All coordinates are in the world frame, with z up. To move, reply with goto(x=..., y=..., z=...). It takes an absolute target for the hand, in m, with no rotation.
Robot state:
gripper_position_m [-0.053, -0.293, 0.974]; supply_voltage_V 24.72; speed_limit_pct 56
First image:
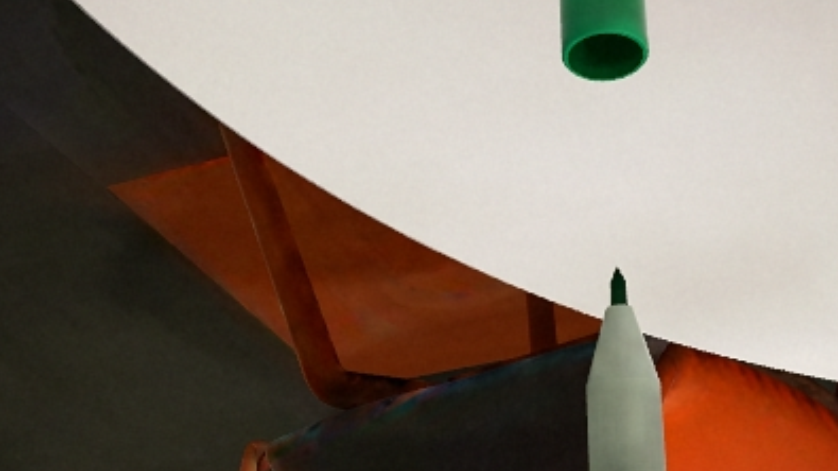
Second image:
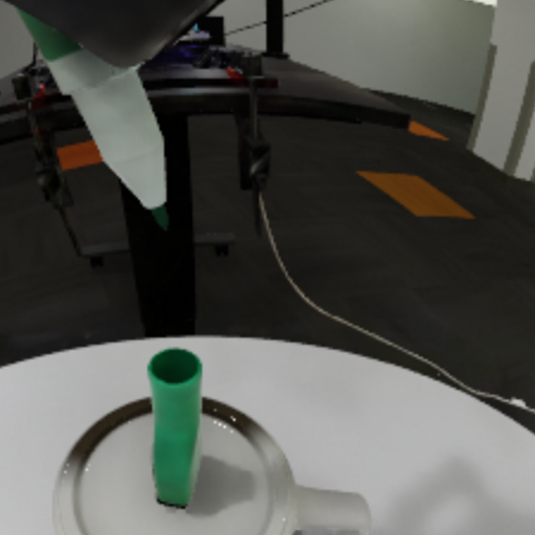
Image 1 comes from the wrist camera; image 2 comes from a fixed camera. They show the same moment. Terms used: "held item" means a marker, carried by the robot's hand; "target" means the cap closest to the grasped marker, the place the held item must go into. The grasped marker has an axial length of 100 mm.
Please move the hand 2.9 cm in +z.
goto(x=-0.053, y=-0.293, z=1.003)
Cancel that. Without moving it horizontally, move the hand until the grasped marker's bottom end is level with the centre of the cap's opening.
goto(x=-0.053, y=-0.293, z=0.944)
